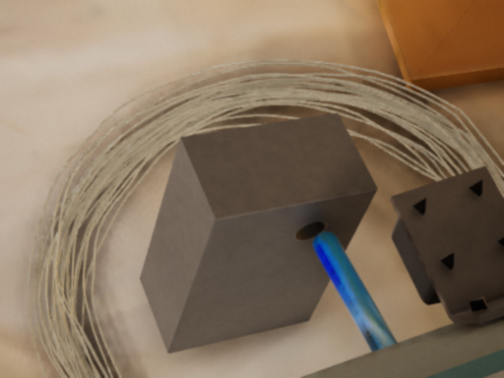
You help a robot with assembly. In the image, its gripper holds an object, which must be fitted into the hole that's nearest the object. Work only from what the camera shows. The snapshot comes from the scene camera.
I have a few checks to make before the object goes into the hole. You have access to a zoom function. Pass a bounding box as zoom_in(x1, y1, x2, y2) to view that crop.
zoom_in(280, 190, 410, 320)
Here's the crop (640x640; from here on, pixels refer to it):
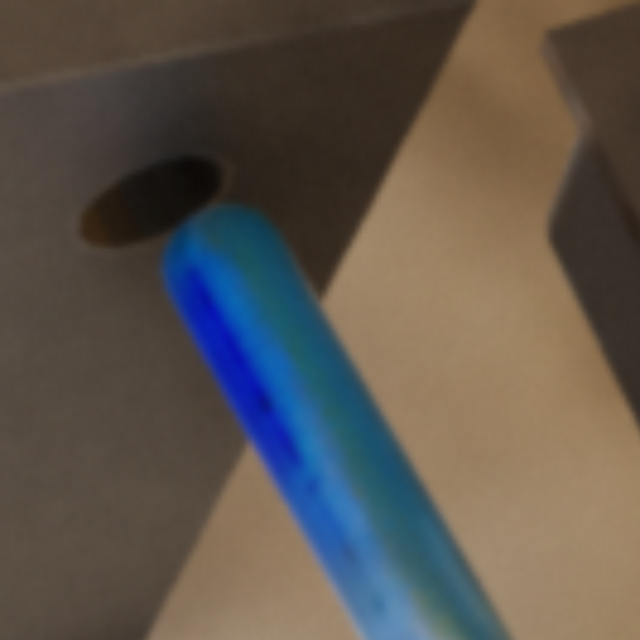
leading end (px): (206, 231)
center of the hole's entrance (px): (151, 202)
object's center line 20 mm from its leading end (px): (322, 438)
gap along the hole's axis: 3 mm
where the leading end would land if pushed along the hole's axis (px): (188, 192)
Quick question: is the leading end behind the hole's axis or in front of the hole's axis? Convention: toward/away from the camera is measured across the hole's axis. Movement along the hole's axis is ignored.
behind
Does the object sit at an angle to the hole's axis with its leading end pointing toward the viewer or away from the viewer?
away
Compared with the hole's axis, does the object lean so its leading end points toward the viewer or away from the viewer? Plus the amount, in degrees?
8° away
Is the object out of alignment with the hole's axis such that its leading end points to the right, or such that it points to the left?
left
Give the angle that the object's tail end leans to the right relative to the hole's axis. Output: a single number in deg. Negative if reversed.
3
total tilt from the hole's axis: 8°
